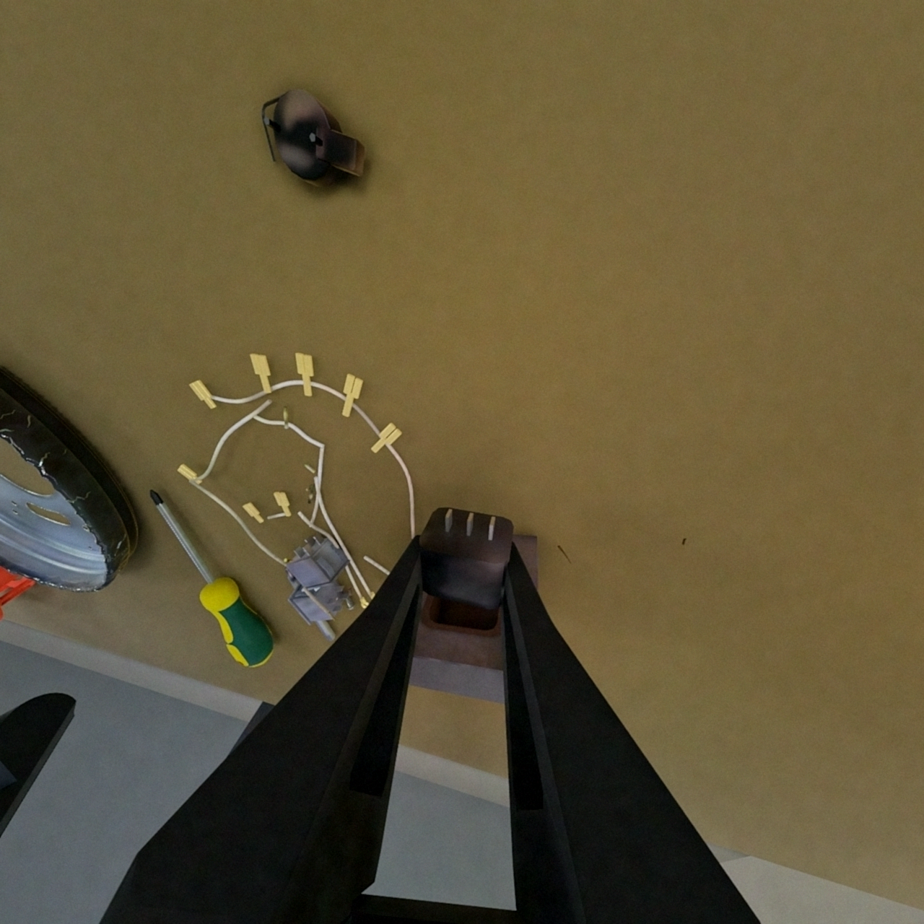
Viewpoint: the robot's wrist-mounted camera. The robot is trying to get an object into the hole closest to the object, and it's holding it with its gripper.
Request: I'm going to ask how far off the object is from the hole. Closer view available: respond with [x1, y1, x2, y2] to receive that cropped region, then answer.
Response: [320, 400, 690, 770]
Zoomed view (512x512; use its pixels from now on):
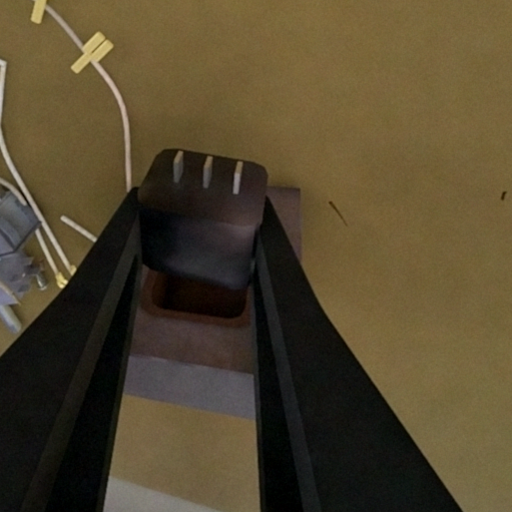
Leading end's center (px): (202, 244)
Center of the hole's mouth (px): (201, 279)
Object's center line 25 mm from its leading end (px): (205, 170)
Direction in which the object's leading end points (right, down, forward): [-0.02, 0.87, 0.50]
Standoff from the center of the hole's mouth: 36 mm
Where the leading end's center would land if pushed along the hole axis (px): (210, 324)
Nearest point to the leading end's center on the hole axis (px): (192, 201)
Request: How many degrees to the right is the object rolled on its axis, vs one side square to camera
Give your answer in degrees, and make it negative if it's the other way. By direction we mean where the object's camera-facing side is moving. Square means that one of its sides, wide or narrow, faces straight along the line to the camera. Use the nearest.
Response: -11
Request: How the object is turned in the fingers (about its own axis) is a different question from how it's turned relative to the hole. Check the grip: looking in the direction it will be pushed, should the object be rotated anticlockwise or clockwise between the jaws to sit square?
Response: It should be rotated anticlockwise between the jaws.
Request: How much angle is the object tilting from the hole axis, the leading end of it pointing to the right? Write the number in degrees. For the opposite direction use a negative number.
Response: -6
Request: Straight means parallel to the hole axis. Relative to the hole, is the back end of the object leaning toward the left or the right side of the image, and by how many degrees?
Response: Toward the right side, 6 degrees
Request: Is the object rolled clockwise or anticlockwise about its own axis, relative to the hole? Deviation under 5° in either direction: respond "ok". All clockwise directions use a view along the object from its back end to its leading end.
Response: ok
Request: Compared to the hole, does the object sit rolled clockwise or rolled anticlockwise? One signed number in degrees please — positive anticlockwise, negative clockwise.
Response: -3
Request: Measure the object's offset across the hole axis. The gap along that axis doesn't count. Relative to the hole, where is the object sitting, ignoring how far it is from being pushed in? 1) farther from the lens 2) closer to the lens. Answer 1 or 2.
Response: 2
